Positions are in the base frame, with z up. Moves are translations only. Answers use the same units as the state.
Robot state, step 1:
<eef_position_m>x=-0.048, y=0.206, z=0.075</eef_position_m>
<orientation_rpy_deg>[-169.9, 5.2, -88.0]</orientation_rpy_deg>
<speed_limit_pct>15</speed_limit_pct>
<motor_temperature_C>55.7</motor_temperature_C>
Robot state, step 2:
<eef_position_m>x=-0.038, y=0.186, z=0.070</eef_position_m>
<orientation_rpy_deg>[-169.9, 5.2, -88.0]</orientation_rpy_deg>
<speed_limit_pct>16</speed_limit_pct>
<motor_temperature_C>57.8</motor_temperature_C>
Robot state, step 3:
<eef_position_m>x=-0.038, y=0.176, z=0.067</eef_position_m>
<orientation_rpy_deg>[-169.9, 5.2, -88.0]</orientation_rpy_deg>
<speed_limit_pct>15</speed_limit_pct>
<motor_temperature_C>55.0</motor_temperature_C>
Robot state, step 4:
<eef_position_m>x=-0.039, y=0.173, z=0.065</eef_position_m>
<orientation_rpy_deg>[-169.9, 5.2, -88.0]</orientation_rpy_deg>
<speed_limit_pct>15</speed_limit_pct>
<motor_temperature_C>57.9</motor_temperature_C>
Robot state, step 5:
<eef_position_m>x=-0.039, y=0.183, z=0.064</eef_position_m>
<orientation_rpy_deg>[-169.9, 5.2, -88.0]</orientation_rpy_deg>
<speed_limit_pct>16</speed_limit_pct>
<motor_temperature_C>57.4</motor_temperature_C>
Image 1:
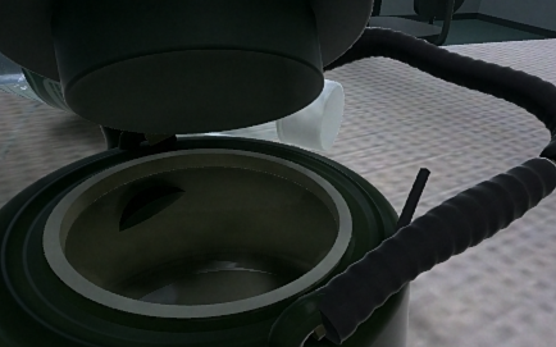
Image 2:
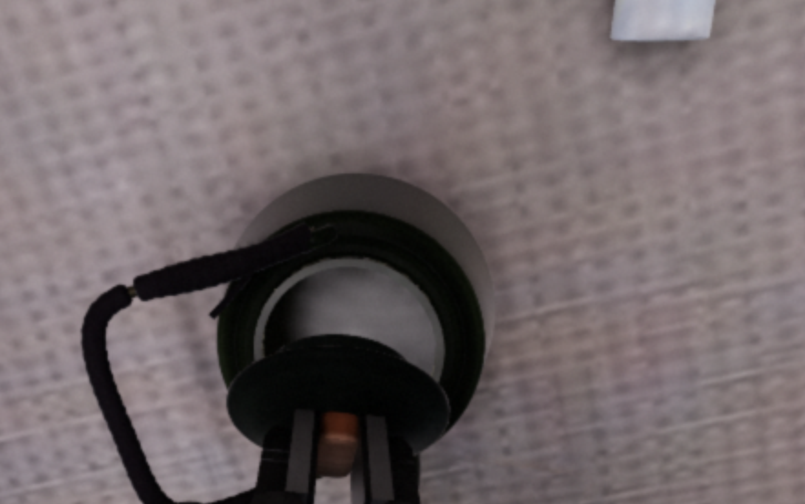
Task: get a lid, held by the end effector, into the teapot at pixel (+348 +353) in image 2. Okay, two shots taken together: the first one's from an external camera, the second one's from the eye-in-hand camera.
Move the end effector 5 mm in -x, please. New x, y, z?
x=-0.044, y=0.183, z=0.064

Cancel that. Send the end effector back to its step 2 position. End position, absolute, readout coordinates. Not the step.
x=-0.038, y=0.186, z=0.070
